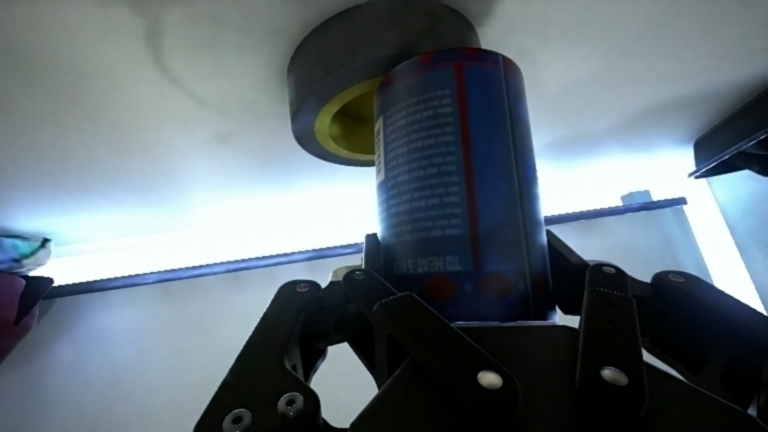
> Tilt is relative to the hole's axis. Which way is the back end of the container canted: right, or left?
It's canted left.
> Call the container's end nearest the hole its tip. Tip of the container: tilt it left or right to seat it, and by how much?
Left by 7.8°
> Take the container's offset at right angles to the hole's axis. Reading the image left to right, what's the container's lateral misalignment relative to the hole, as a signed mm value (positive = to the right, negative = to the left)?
+31.5 mm
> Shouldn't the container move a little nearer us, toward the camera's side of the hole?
No
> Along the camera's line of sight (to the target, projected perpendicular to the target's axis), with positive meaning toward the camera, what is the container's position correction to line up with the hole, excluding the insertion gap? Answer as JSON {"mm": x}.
{"mm": -29.7}
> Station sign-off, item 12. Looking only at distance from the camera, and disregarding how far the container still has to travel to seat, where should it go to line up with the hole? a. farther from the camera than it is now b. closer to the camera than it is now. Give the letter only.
a
